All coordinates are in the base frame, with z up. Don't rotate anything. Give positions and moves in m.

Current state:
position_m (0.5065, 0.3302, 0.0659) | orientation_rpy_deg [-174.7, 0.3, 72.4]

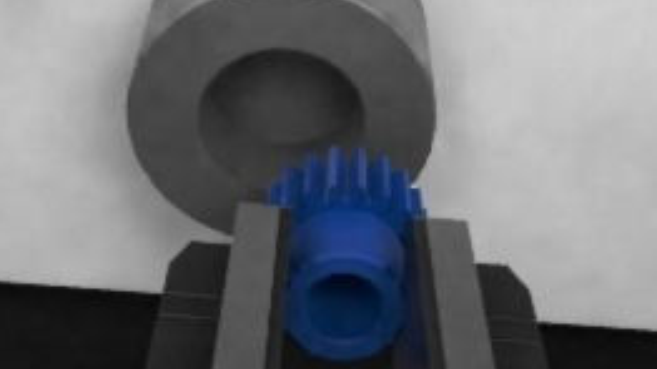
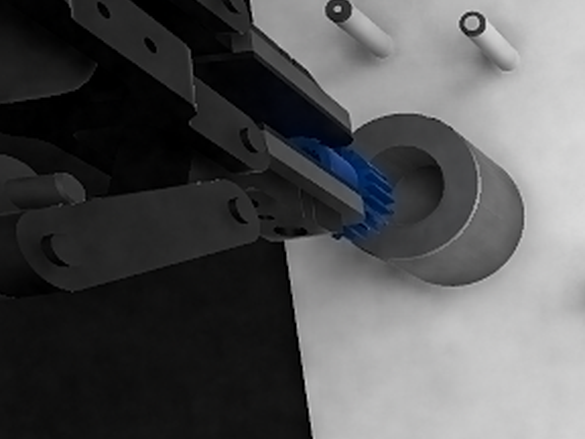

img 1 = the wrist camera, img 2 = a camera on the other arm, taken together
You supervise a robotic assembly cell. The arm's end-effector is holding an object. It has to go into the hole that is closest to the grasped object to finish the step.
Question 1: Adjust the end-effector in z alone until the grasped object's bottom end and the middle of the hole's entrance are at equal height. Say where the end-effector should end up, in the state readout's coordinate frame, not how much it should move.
(0.5065, 0.3302, 0.0528)
